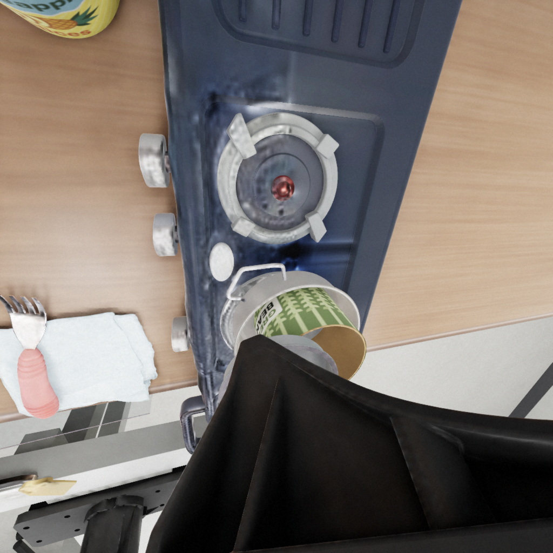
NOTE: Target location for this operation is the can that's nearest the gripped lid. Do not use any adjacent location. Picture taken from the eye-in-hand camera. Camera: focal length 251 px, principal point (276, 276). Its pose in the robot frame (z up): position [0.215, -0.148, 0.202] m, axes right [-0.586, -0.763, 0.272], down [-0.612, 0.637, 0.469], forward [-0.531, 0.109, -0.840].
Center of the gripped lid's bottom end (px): (276, 374)
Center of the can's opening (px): (320, 365)
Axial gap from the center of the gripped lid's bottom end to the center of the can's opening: 4 mm
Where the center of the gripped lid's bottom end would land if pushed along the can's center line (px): (274, 369)

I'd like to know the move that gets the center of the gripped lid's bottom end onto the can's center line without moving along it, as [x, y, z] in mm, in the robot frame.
[-22.2, -19.1, 0.0]

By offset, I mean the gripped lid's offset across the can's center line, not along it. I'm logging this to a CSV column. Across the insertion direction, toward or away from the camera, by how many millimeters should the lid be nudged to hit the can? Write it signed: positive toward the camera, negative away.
-15

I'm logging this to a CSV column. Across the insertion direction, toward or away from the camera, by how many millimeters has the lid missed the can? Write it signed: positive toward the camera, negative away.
15

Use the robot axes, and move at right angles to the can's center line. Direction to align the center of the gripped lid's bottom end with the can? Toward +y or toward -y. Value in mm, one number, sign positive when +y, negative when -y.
-19

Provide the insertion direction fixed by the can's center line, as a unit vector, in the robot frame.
[0.00, 0.00, -1.00]

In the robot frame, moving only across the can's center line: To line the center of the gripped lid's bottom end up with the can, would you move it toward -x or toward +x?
-x
